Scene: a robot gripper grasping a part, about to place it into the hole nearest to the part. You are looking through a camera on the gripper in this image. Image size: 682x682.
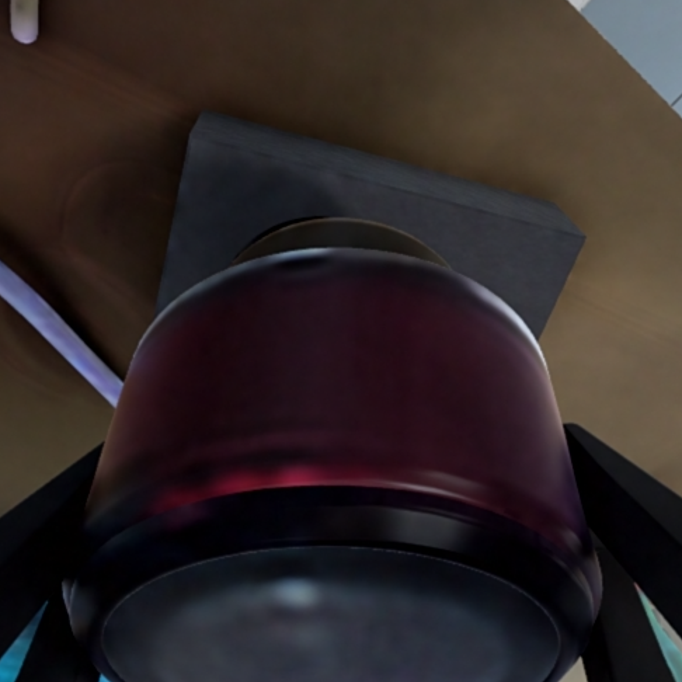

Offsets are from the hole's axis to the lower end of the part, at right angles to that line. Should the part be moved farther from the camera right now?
Yes
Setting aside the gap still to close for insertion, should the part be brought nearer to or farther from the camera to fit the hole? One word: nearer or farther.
farther
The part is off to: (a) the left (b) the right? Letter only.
b
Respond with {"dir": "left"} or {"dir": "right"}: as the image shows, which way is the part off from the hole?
{"dir": "right"}
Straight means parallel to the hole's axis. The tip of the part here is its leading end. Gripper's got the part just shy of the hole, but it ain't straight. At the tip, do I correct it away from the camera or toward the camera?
Away
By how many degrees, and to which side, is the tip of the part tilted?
5° to the right
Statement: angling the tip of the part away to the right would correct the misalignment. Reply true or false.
false
